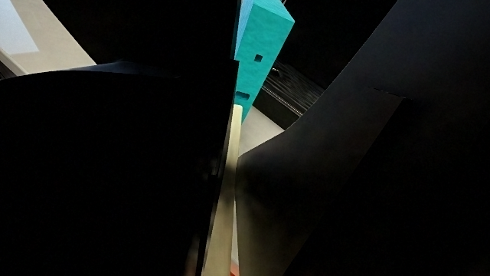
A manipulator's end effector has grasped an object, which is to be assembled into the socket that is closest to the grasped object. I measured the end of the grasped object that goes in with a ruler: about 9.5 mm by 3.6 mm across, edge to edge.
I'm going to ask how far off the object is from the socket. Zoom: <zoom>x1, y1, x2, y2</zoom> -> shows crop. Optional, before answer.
<zoom>180, 40, 280, 140</zoom>
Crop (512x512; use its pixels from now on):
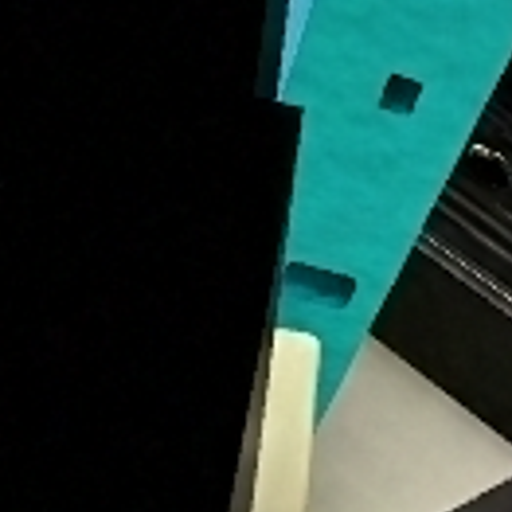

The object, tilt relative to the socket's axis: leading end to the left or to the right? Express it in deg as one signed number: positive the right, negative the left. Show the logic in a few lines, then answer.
Leading end at [292, 335]
30 mm back along its center line: [276, 476]
If it were straight, that would be at [299, 473]
The difference has a component of 23.0 px to the left
At about 6.89 px/mm, that's 23.0 / 6.89 = 3.3 mm
Its tail end leans asin(3.3 / 30) = 6° that way, so its leading end points to the right
Final answer: 6

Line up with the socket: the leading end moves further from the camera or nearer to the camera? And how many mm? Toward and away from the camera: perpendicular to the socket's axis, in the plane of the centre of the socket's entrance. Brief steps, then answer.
Leading end at [292, 335], socket at [317, 286]
Gap along the axis ≈ 12.9 mm
Pushed straight in, it lands at [290, 287]
Its miss has a component of 0.7 px nearer to the camera
Scale that way ≈ 4.63 px/mm
Offset = 0.7 / 4.63 = 0.2 mm
Final answer: Further, 0.2 mm

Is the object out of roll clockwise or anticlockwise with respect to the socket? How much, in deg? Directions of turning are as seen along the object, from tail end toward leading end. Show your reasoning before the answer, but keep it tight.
Across its leading end, its midline runs from [266, 331] to [318, 340]
Matched to the socket, that would run from [267, 327] to [317, 343]
So it's rolled about 10° anticlockwise
Final answer: Anticlockwise, 10 degrees
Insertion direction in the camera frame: [-0.06, -0.79, 0.61]
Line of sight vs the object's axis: 43 degrees
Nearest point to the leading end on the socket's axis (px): [321, 334]
